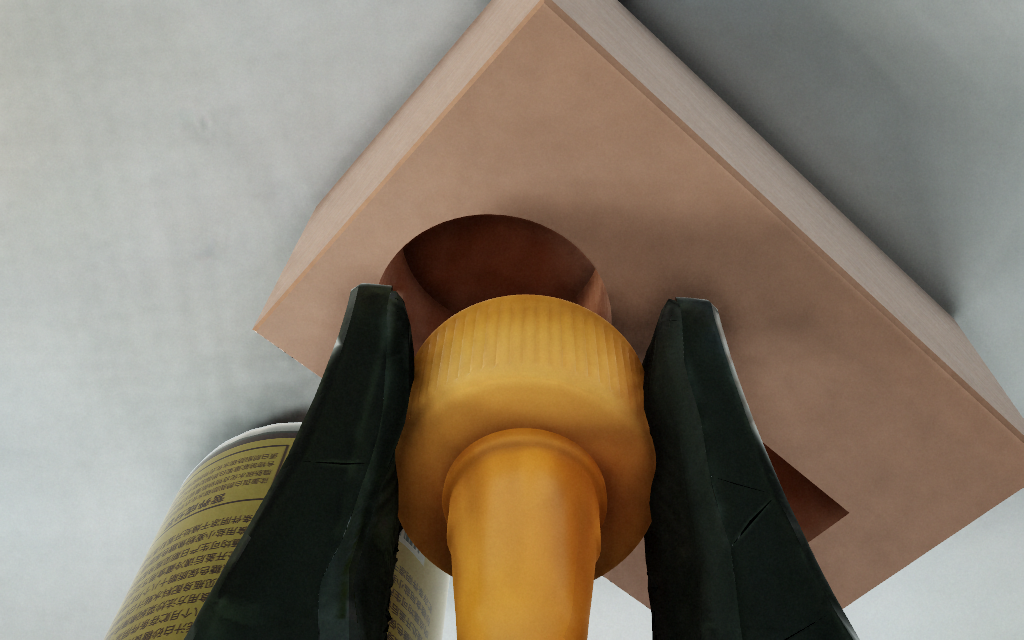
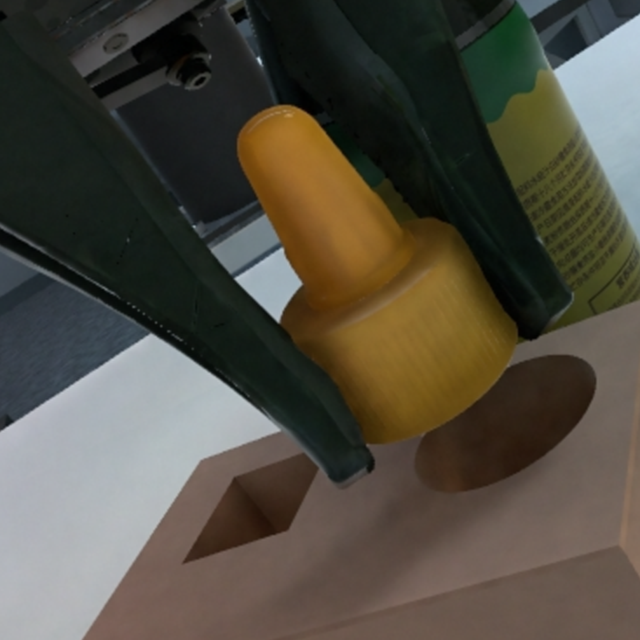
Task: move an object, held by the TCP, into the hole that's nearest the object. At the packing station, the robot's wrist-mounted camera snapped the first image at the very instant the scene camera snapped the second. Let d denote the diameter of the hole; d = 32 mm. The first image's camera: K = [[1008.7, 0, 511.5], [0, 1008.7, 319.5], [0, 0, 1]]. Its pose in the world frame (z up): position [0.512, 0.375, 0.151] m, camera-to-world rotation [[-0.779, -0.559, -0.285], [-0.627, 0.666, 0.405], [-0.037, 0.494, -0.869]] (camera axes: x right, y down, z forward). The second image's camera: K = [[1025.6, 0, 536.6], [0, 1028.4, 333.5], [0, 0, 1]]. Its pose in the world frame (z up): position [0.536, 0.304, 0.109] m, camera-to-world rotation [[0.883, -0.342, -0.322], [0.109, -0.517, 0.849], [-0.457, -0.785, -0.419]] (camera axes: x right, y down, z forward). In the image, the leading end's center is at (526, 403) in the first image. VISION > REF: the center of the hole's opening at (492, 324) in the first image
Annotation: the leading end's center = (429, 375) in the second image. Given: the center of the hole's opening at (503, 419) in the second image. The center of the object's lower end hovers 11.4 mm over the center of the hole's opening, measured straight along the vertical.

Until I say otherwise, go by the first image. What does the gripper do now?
Tilt the object's tail end 4 degrees to the far side, pivoting on its leading end. Move the object 5.3 mm left and 4.6 mm to the near side. Then slide it straight in.
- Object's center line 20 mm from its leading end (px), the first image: (524, 497)
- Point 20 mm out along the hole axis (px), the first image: (482, 409)
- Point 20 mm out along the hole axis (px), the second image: (439, 317)
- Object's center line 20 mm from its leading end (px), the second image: (362, 271)
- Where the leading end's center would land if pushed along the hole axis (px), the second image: (465, 430)
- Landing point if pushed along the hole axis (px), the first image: (528, 356)
